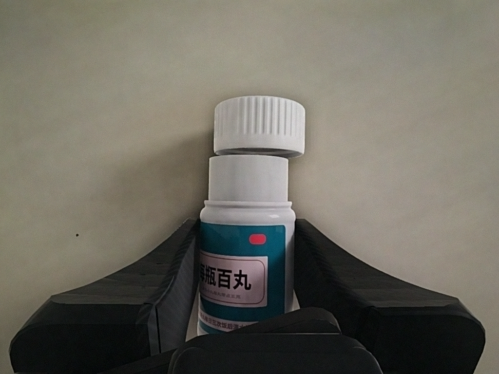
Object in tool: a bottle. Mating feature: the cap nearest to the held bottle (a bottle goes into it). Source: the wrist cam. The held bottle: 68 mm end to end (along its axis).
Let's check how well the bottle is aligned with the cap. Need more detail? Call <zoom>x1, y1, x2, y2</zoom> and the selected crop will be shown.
<zoom>110, 100, 360, 350</zoom>
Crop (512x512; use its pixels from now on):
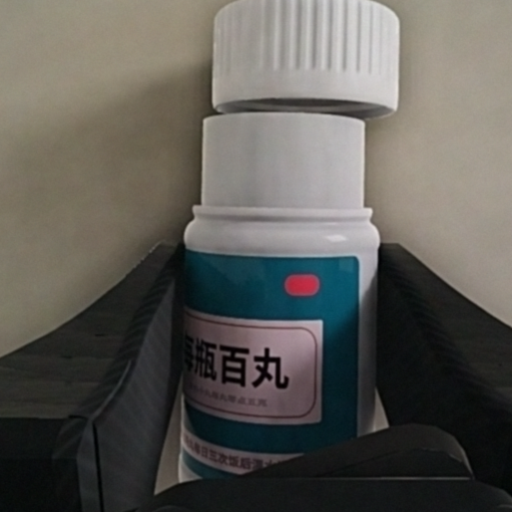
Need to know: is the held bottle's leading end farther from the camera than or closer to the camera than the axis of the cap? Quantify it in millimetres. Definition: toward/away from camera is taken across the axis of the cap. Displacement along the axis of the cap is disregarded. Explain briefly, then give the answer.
Leading end at [284, 123], cap at [304, 110]
Gap along the axis ≈ 2.7 mm
Pushed straight in, it lands at [284, 109]
Its miss has a component of 1.3 px closer to the camera
Scale that way ≈ 0.69 px/mm
Offset = 1.3 / 0.69 = 1.9 mm
Answer: closer, 1.9 mm
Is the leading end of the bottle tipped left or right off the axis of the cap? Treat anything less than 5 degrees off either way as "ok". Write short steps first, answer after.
Leading end at [284, 123]
50 mm back along its center line: [279, 387]
If it were straight, that would be at [278, 387]
The difference has a component of 1.2 px right
At about 5.31 px/mm, that's 1.2 / 5.31 = 0.2 mm
Its rear end leans asin(0.2 / 50) = 0° that way
Answer: ok
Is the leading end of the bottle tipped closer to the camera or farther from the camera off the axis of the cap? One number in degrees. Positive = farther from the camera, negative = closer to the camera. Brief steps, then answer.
If it were straight, the bottle would be seen about 84° from end-on
It's seen about 83° from end-on
Its rear end leans 84 - 83 = 1° closer to the camera, so its leading end points farther from the camera
Answer: 1
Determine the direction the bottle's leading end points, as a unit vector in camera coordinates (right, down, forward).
[0.02, -1.00, 0.03]
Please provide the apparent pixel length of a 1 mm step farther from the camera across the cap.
0.7
